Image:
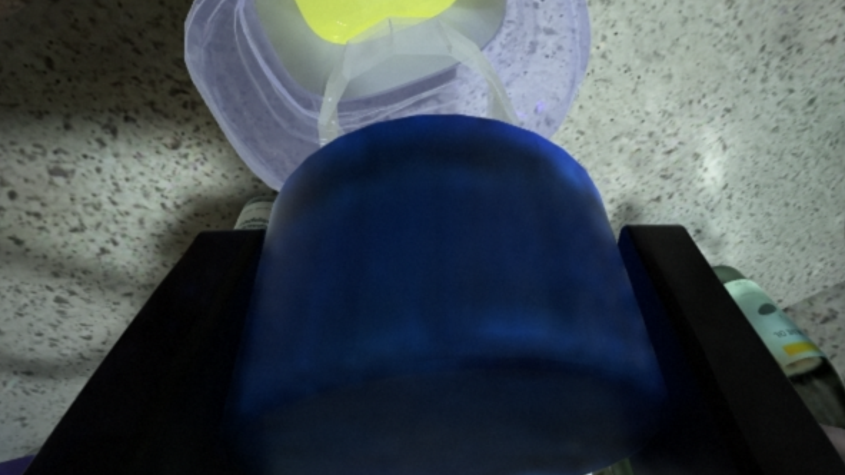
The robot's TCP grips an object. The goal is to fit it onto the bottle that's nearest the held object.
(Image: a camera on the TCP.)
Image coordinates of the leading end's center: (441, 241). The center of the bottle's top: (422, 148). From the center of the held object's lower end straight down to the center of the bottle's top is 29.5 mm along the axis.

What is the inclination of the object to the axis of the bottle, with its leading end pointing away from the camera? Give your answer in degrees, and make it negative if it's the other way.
-15.4

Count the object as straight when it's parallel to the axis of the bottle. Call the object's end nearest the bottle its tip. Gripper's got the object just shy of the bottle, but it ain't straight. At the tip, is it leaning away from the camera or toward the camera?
Toward

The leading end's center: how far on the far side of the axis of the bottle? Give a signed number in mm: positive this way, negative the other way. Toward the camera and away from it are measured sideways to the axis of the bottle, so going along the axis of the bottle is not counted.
-0.3

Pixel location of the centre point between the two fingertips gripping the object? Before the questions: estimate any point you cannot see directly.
(449, 279)

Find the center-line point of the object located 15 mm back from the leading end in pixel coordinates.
(446, 346)

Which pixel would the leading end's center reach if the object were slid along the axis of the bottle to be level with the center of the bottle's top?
(422, 147)

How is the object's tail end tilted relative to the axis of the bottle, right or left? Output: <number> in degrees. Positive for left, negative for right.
+6.8

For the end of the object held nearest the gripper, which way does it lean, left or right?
left

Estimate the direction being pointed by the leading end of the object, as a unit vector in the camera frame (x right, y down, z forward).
[-0.08, -0.78, 0.62]

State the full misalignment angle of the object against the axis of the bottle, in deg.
16.8
